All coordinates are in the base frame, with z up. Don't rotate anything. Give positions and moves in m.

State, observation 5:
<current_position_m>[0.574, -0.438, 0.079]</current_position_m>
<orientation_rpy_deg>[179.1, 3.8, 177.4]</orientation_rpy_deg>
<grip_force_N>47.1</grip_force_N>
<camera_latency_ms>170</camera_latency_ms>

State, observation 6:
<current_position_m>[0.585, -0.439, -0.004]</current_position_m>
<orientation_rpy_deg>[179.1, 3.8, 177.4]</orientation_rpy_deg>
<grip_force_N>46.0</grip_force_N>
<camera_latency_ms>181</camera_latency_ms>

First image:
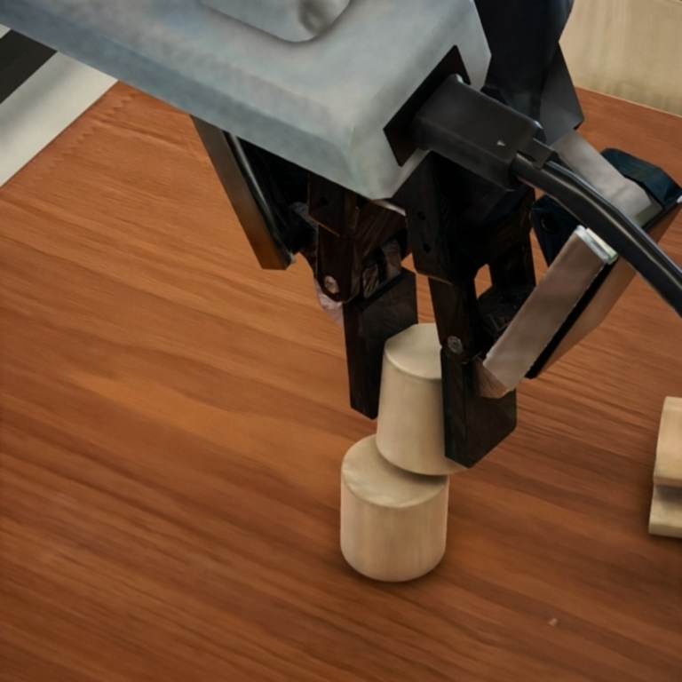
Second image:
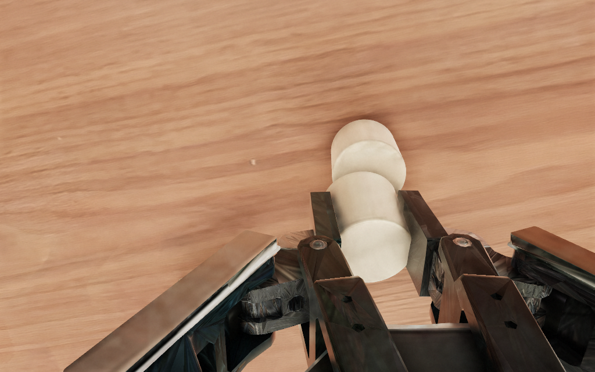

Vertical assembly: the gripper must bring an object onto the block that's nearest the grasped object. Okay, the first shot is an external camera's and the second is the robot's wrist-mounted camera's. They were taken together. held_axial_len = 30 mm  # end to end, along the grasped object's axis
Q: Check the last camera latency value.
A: 181 ms
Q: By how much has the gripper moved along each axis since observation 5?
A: [0.011, -0.001, -0.083]
